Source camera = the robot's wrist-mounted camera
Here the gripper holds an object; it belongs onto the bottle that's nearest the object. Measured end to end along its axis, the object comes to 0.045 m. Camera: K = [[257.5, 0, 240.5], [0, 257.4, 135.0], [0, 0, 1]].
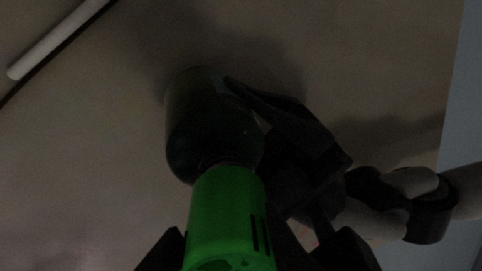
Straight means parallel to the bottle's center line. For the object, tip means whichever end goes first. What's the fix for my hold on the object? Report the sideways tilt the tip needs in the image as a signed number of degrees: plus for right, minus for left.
-10°

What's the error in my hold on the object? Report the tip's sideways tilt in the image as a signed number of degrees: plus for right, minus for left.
10°

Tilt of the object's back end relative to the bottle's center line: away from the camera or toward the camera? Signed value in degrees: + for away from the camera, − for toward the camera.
-6

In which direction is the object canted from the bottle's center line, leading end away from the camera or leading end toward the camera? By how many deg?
6° away
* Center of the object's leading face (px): (228, 194)
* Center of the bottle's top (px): (225, 181)
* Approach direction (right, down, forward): [-0.24, -0.54, 0.81]
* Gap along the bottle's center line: 8 mm
